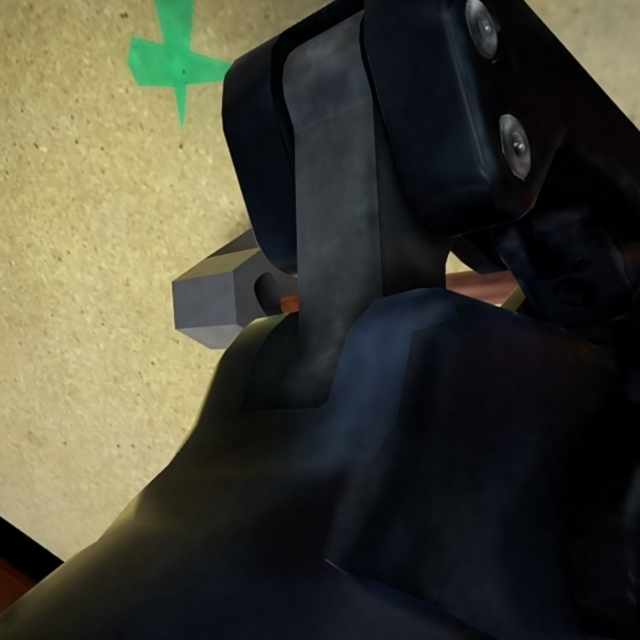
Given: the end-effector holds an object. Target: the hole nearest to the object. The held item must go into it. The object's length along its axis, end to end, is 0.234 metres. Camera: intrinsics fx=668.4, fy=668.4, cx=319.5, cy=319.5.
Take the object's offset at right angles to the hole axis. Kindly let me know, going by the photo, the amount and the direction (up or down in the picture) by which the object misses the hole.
Down, 5.5 mm
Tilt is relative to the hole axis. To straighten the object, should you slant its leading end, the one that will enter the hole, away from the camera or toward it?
toward
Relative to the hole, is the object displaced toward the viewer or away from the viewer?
Away from the viewer
